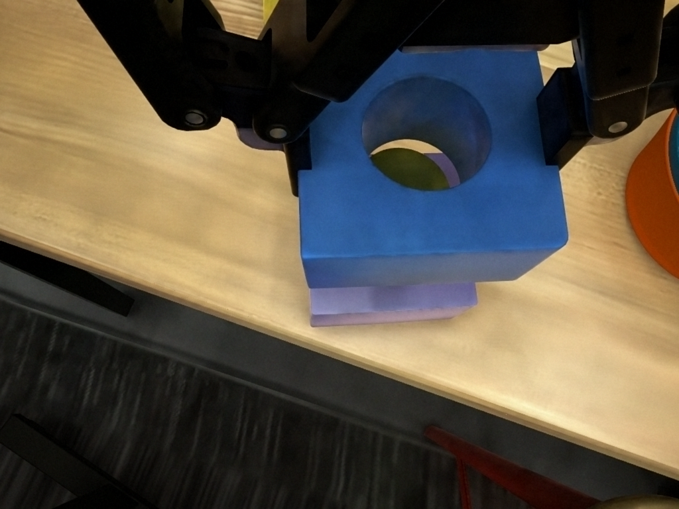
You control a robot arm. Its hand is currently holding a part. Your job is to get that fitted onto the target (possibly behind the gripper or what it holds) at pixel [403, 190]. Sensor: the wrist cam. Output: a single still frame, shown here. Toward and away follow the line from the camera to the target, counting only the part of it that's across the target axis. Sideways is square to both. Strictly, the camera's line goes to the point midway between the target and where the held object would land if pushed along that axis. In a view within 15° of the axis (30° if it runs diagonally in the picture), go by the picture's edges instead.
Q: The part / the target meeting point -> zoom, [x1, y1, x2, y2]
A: [200, 10, 570, 380]
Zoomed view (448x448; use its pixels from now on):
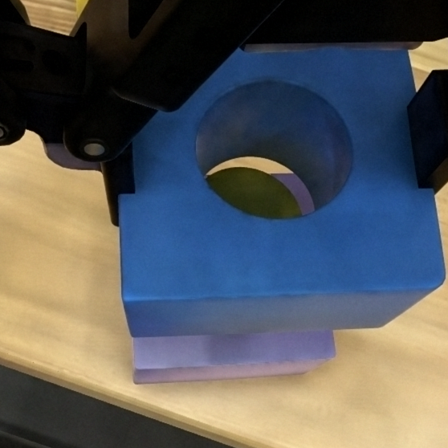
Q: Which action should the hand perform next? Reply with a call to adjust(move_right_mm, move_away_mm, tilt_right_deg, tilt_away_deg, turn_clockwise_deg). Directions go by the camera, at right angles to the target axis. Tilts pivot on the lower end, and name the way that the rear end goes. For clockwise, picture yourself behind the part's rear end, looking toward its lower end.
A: adjust(-0.3, 1.7, 4, 2, 0)
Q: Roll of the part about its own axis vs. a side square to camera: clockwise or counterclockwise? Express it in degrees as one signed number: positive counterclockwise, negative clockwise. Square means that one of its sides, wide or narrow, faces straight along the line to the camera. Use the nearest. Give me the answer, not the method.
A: +22
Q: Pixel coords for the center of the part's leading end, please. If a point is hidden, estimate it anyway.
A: (250, 212)
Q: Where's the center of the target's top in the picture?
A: (246, 219)
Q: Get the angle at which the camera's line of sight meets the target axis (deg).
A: 27 degrees
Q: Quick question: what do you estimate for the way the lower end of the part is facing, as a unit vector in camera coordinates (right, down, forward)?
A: [-0.01, 0.28, 0.96]
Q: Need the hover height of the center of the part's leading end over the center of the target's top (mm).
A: 8.8 mm
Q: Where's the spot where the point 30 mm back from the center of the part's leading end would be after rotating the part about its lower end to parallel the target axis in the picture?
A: (275, 163)
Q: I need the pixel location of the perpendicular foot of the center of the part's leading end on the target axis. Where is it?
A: (252, 207)
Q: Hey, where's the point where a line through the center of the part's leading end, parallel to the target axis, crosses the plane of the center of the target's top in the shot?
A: (245, 223)
